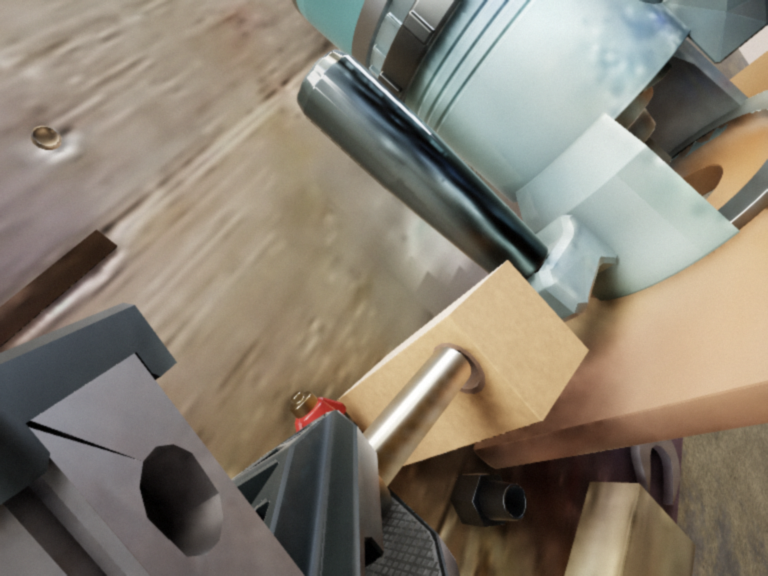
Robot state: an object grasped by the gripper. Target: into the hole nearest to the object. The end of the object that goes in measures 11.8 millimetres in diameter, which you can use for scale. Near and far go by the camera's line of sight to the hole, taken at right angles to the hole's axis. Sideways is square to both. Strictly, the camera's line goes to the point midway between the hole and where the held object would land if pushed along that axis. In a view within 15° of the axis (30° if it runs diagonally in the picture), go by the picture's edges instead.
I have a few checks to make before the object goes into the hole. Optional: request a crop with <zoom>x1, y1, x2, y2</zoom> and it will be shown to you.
<zoom>320, 260, 570, 510</zoom>
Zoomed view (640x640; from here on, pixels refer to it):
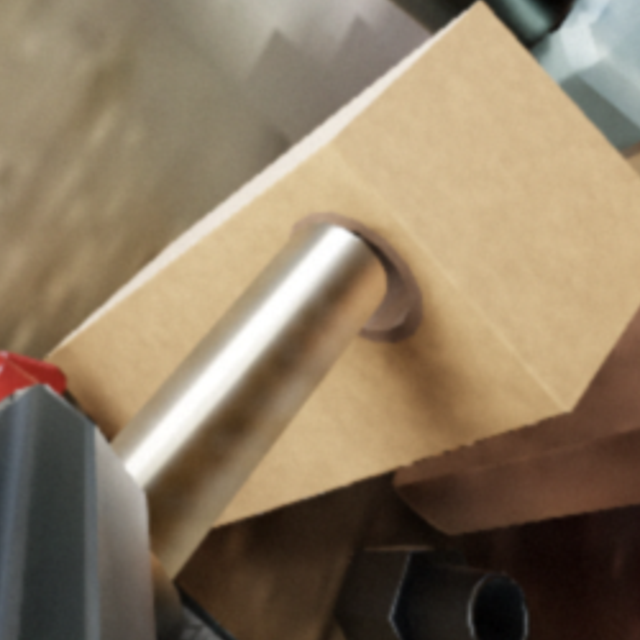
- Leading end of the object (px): (340, 263)
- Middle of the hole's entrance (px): (353, 278)
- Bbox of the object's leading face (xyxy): [294, 220, 389, 306]
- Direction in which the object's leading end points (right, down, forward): [0.59, -0.50, 0.63]
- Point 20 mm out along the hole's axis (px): (253, 386)
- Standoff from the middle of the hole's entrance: 5 mm
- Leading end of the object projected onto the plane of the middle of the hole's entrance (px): (365, 236)
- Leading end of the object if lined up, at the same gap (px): (328, 305)

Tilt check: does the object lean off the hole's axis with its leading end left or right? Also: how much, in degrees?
Left, 3°

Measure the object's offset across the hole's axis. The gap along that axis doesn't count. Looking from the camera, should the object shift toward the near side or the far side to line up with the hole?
Far side
